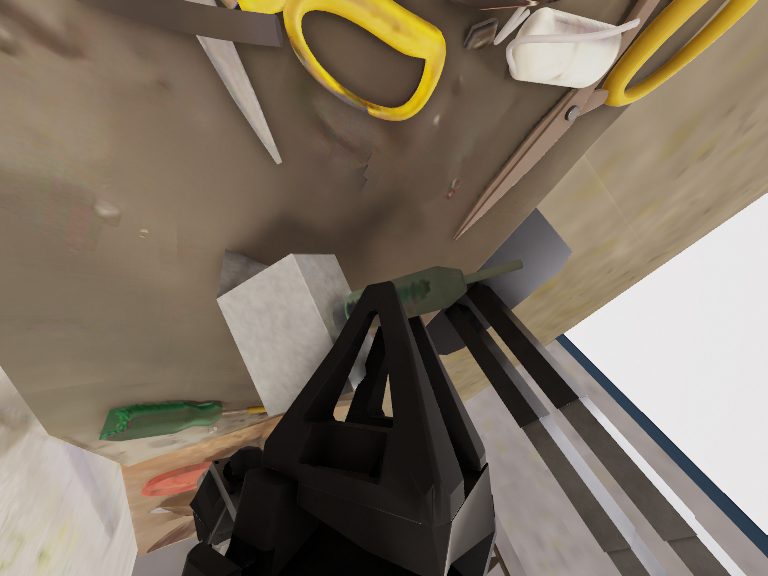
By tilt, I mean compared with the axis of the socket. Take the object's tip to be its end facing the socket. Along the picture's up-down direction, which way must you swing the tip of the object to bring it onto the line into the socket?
Downward

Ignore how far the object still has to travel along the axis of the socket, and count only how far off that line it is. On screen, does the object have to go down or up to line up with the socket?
Down

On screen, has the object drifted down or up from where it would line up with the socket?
Up

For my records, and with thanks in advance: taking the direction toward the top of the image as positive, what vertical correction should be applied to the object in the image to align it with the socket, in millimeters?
-3.0 mm

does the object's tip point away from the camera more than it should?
yes

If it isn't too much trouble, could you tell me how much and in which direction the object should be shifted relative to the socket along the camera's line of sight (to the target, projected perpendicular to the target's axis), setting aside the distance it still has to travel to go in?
3.2 mm toward the camera
